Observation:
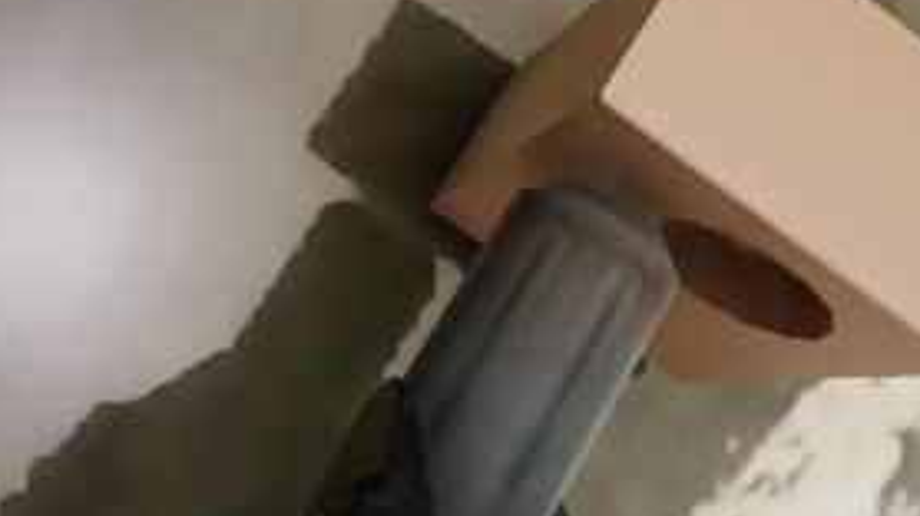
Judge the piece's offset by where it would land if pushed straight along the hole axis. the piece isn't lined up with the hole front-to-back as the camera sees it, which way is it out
forward, toward the camera
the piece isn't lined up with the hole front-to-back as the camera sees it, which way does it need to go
back, away from the camera
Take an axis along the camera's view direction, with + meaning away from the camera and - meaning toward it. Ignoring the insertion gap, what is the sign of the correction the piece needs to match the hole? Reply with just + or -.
+
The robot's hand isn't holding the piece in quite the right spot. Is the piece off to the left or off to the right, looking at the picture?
It's off to the left.
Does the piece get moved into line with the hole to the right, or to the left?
right
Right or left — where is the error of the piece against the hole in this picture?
Left
